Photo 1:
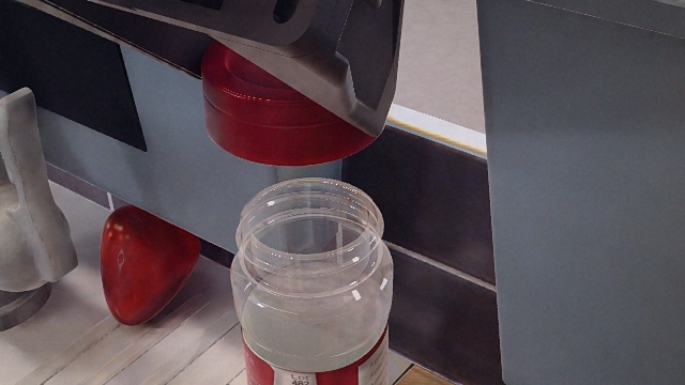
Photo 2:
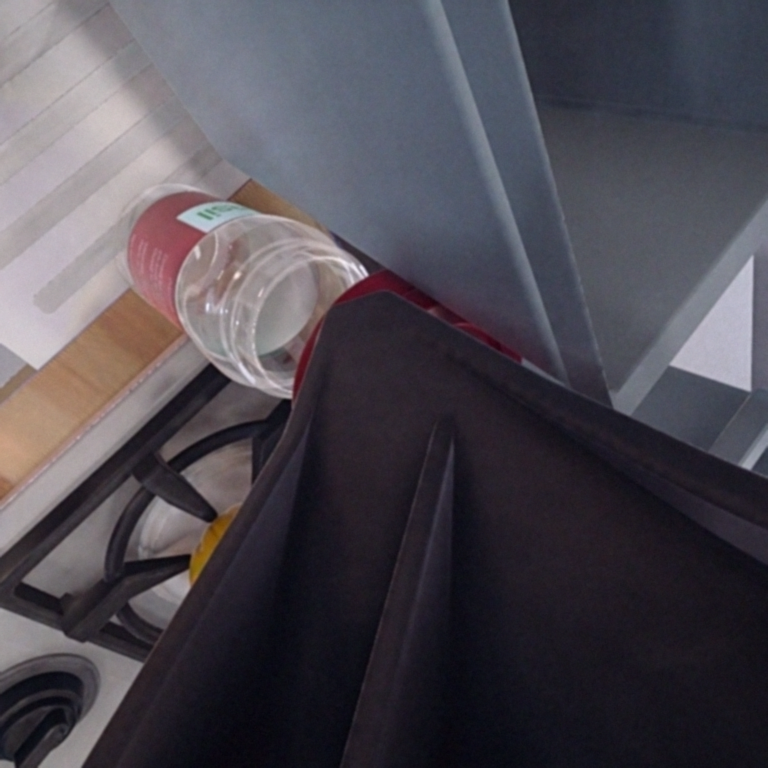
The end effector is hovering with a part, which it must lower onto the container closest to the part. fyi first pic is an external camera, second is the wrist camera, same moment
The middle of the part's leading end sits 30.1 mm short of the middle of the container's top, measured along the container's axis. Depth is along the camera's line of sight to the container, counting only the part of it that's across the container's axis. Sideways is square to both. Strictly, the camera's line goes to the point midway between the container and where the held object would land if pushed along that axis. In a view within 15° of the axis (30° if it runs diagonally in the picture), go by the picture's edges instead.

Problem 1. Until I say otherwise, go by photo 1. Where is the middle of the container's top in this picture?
(308, 215)

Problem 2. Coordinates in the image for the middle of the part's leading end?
(296, 117)

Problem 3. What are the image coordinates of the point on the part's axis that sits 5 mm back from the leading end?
(295, 99)

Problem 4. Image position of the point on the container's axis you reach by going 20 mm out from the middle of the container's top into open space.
(305, 151)

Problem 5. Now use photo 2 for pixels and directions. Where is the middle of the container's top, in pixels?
(316, 329)

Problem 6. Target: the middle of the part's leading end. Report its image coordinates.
(387, 374)

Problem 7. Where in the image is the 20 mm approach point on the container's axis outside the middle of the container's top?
(365, 357)

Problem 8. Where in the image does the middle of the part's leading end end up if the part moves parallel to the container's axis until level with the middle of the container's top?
(310, 328)

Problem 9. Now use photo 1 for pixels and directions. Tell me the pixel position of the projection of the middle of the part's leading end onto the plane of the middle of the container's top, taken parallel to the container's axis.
(301, 215)

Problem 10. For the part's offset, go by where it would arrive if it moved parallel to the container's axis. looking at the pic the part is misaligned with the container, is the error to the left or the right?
to the left

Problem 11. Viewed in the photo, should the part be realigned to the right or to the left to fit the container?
Right

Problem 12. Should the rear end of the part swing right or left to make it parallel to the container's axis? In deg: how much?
left, 1 deg
